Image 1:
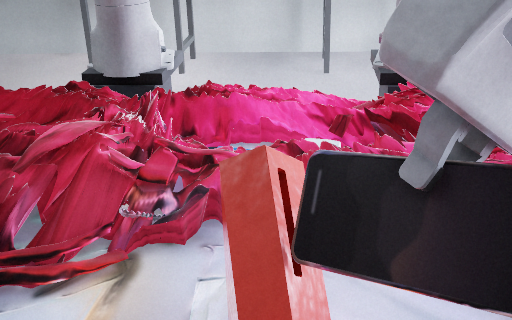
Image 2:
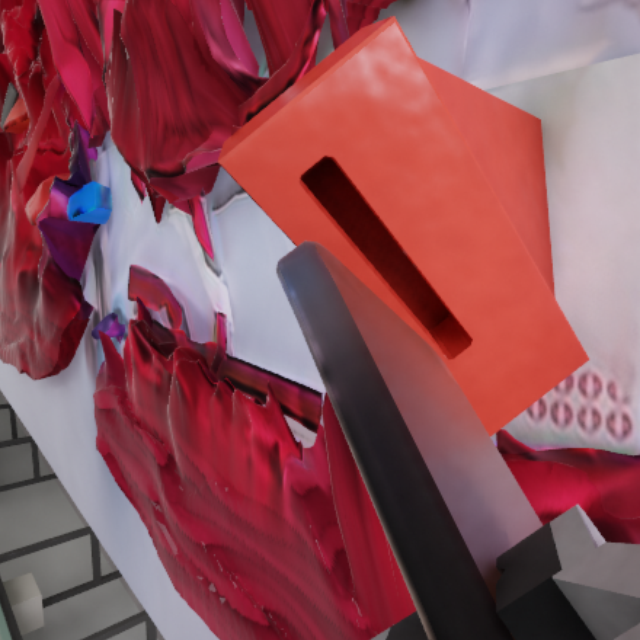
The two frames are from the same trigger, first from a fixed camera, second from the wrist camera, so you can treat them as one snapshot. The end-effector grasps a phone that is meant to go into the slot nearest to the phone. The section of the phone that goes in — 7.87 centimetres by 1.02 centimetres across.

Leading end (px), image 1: [302, 205]
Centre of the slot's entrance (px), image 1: [289, 220]
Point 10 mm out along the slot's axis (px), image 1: [301, 217]
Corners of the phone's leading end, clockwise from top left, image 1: [307, 156], [314, 159], [296, 254], [288, 253]
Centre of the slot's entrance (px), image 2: [398, 273]
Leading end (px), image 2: [371, 312]
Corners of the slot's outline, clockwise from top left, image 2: [295, 179], [329, 151], [475, 342], [449, 362]
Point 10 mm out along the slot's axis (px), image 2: [407, 284]
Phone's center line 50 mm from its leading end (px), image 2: [455, 463]
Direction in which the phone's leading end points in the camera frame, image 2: [-0.46, -0.73, 0.51]
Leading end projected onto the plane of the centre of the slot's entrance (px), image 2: [358, 288]
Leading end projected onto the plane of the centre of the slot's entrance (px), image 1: [279, 212]
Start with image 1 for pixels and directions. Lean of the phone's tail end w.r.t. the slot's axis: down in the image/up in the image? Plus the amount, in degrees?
Down, 22°
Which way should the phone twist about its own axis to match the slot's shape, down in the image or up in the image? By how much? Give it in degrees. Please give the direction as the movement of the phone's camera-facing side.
Up, 1°
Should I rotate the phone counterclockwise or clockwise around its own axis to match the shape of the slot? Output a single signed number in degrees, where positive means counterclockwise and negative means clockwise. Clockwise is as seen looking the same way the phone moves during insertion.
-1
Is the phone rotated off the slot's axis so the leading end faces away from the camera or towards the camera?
Away
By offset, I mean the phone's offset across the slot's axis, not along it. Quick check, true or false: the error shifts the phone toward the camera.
True
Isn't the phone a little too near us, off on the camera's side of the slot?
Yes
